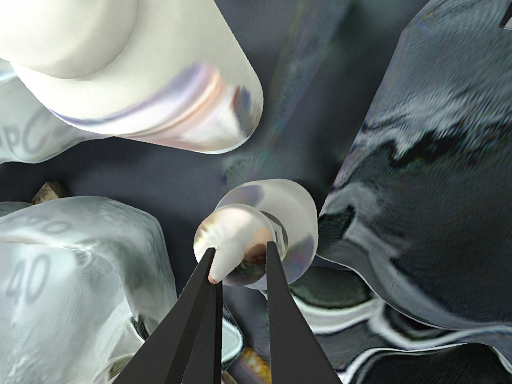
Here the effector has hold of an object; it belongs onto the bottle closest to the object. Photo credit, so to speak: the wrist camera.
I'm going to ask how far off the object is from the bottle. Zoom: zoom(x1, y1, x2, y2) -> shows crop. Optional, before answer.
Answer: zoom(170, 170, 300, 300)
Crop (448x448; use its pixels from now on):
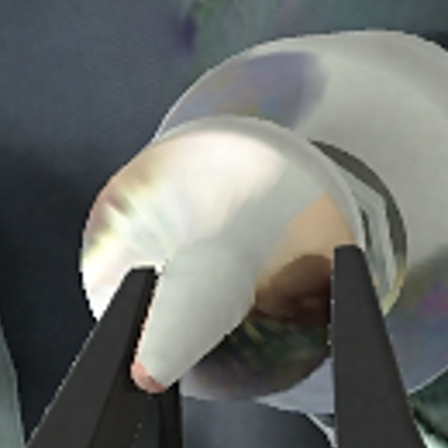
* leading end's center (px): [236, 239]
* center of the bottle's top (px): [285, 263]
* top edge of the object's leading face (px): [231, 113]
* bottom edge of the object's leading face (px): [241, 358]
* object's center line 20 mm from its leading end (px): [201, 295]
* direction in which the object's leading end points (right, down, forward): [0.17, -0.21, 0.96]
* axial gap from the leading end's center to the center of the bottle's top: 6 mm
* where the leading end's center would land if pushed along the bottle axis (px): [245, 231]

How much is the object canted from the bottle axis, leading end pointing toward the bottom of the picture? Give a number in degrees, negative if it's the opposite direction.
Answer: -9

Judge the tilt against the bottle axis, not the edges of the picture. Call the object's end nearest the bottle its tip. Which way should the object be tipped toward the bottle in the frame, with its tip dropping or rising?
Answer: dropping

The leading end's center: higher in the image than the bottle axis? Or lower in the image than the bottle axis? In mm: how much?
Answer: higher, 5 mm
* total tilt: 9 degrees
